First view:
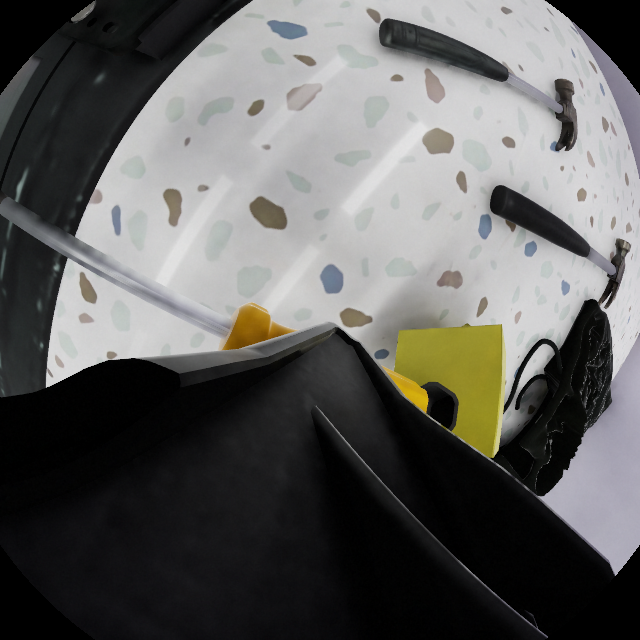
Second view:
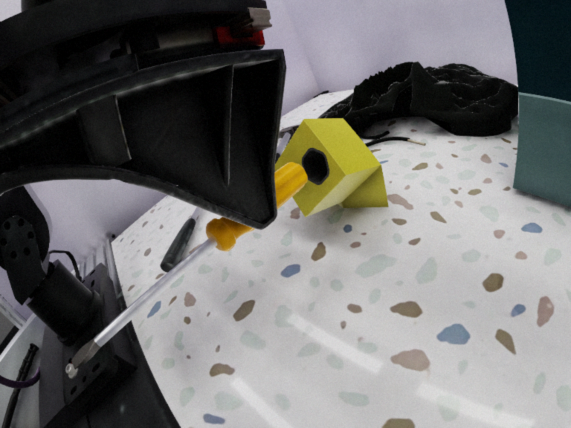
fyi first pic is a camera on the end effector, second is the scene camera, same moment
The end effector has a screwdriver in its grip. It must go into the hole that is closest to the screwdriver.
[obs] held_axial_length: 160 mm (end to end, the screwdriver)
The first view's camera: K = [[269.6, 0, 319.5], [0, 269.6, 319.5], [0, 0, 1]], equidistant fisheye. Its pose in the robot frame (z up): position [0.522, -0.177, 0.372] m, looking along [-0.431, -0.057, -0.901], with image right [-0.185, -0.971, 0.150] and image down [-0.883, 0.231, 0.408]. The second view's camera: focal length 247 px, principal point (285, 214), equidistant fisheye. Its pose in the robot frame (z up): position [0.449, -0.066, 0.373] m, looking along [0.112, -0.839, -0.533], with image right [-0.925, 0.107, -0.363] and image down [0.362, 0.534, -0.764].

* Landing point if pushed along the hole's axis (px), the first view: (425, 410)
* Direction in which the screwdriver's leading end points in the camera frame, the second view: [0.61, -0.56, 0.55]
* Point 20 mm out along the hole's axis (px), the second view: (293, 171)
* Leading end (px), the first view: (410, 406)

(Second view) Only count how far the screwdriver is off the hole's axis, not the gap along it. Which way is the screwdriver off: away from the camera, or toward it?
toward
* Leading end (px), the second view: (297, 173)
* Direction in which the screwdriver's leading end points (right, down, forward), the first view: [0.80, 0.43, 0.43]
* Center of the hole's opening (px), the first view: (429, 411)
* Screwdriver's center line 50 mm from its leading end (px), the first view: (292, 358)

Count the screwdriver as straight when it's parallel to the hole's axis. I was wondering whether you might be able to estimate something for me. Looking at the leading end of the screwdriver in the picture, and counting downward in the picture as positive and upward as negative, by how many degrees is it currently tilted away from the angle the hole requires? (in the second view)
-18°

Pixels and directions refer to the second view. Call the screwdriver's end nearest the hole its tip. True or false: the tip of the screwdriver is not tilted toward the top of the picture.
False
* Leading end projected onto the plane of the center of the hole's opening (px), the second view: (316, 168)

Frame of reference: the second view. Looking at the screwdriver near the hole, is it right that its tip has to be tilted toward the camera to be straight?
Yes

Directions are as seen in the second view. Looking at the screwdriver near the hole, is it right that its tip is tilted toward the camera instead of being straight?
No
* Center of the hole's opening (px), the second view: (314, 166)
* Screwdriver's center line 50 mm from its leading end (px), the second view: (239, 219)

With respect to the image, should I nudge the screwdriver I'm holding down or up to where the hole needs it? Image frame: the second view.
up
